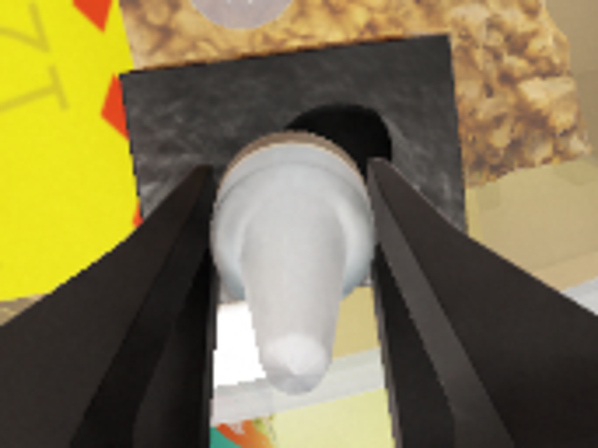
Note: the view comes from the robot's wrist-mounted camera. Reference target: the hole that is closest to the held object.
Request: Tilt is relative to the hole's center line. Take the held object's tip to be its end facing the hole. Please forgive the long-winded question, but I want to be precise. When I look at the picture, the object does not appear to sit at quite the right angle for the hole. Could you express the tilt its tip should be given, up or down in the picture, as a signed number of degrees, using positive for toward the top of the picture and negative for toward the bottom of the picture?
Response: -4.2°
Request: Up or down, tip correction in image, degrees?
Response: Down 4.2°
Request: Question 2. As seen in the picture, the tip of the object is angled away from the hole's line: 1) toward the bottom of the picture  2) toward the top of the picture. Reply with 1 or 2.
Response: 2
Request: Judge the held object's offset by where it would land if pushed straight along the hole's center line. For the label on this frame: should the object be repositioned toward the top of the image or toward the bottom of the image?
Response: Top
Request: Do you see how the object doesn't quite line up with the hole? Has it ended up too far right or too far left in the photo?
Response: It's ended up too far left.
